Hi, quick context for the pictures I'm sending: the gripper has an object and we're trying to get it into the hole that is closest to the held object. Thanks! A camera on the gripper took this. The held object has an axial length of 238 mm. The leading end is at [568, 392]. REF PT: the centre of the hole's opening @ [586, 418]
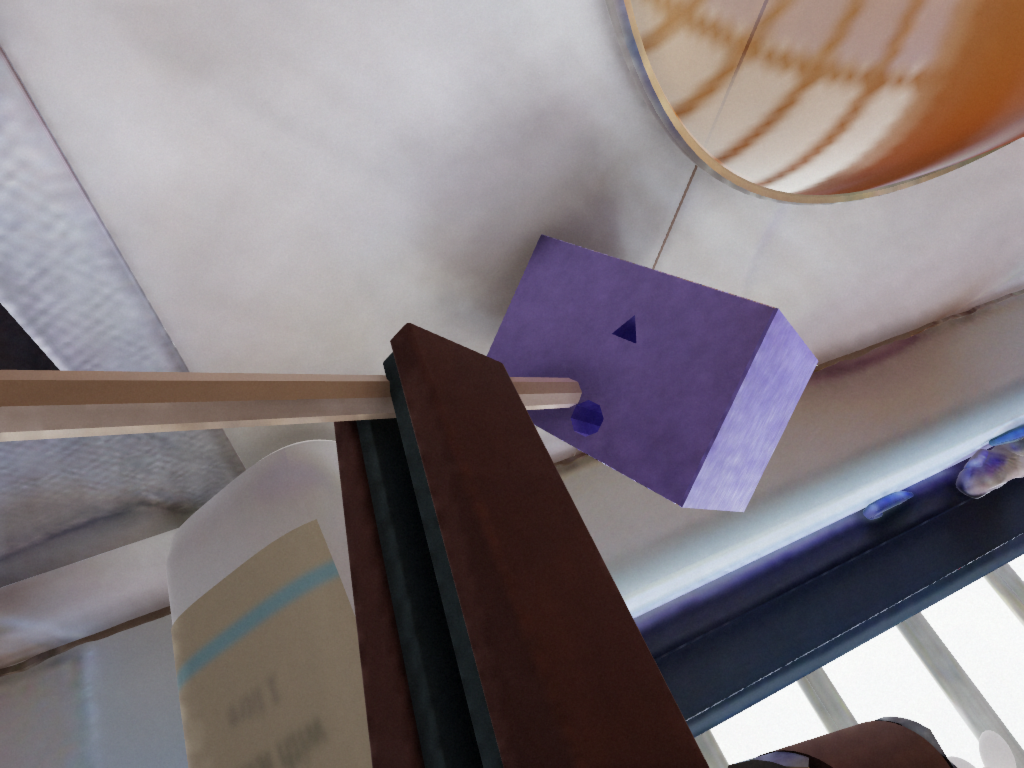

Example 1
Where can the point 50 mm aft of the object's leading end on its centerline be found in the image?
[426, 395]
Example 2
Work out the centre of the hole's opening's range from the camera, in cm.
15.3 cm
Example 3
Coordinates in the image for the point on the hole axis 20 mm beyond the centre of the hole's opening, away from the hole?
[544, 405]
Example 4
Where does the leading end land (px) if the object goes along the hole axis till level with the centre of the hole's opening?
[591, 400]
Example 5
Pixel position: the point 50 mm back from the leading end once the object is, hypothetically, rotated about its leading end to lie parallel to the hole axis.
[419, 339]
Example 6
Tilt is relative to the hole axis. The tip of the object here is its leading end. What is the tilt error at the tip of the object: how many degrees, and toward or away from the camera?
5° away from the camera
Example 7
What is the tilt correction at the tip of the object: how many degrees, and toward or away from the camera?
5° toward the camera
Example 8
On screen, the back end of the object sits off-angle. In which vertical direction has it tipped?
Down
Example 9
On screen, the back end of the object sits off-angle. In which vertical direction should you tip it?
Up
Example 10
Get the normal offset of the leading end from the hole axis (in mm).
4 mm
